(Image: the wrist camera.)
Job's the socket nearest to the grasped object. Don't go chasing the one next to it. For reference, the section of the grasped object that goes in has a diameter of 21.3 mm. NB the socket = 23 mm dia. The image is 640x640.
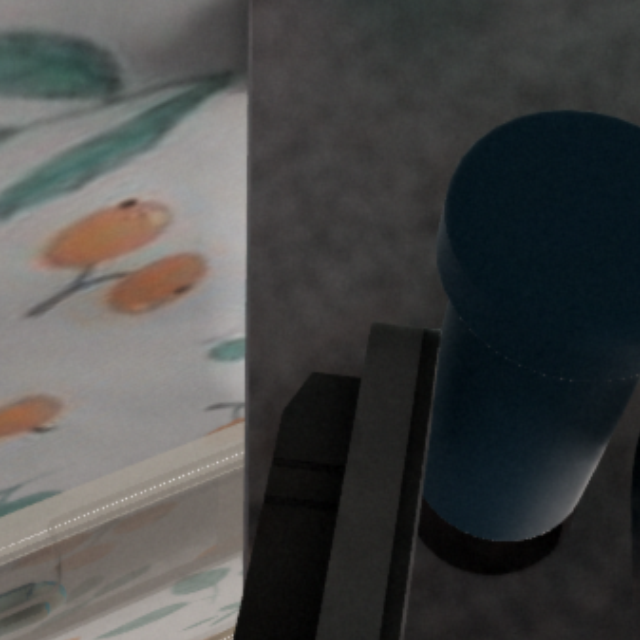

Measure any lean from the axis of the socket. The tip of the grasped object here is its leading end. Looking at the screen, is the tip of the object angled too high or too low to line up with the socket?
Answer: Too low
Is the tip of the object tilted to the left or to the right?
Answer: The tip is tilted to the left.
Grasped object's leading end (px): (498, 461)
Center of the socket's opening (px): (491, 487)
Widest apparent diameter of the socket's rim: 176 px
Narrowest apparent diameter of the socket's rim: 171 px
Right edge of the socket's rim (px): (578, 488)
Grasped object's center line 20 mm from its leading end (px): (531, 375)
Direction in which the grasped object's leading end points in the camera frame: [-0.18, 0.51, 0.84]
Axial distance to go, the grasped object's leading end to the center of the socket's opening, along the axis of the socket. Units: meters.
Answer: Can't tell exactly when looking along the axis: roughly 0.0020 to 0.0210 m. A look from the side would help.
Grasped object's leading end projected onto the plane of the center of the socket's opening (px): (491, 484)
